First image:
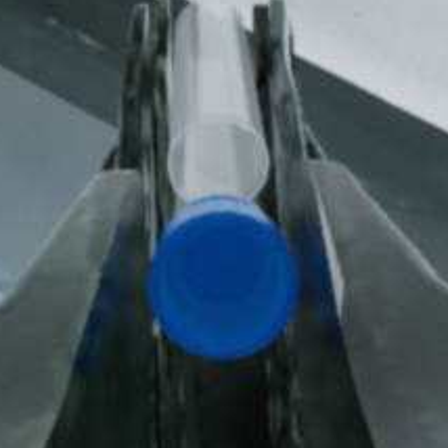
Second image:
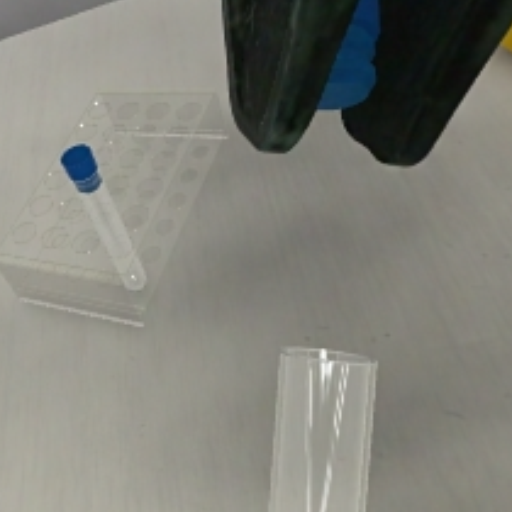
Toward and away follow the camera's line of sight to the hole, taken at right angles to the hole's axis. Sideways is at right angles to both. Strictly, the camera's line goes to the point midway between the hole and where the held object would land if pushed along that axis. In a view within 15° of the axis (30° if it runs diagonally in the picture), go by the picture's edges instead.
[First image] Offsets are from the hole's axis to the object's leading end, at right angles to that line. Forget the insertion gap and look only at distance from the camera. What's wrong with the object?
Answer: Too close to the camera.
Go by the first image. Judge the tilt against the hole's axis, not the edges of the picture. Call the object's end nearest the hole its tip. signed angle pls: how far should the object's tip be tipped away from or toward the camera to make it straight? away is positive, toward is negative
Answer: -10°
